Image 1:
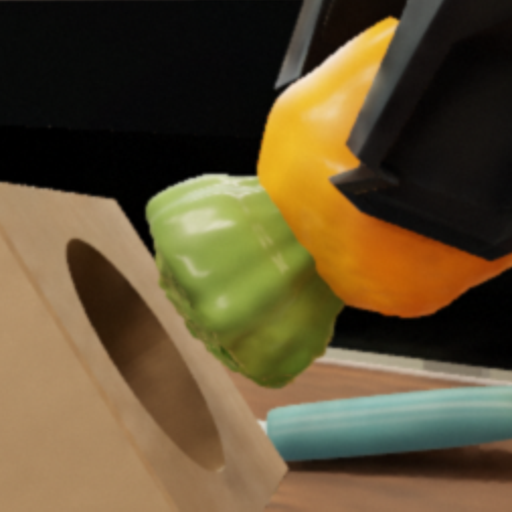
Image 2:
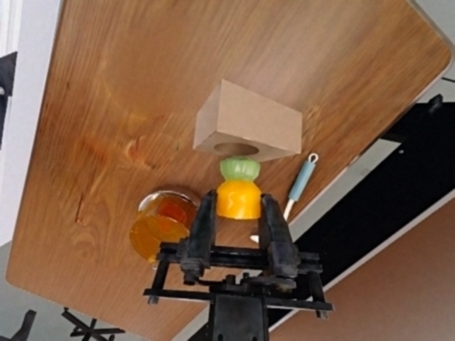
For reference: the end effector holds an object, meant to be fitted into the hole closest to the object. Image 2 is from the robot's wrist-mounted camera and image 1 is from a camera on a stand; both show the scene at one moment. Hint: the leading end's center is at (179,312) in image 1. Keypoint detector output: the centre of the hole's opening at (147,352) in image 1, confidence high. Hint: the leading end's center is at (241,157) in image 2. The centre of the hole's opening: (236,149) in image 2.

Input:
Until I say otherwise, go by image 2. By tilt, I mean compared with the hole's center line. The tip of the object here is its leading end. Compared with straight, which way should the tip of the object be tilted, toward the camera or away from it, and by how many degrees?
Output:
Away from the camera, 2.2°

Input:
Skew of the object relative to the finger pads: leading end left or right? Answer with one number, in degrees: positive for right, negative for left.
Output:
0.9

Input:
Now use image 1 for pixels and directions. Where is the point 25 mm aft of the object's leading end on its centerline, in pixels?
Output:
(332,219)

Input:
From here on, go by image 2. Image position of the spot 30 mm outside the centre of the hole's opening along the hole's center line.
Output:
(233,185)

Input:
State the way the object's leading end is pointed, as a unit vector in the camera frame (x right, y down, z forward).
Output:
[0.08, -0.99, 0.11]

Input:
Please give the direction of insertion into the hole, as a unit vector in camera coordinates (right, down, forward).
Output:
[0.09, -0.99, 0.14]

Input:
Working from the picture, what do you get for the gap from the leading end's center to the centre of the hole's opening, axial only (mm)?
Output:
6 mm

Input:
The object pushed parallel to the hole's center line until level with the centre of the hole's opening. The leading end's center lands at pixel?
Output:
(241,150)

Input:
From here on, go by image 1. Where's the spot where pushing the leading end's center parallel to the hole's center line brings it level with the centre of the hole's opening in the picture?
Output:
(143,335)

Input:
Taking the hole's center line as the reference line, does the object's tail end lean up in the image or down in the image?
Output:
down

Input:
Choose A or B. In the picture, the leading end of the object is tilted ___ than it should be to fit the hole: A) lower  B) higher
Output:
B
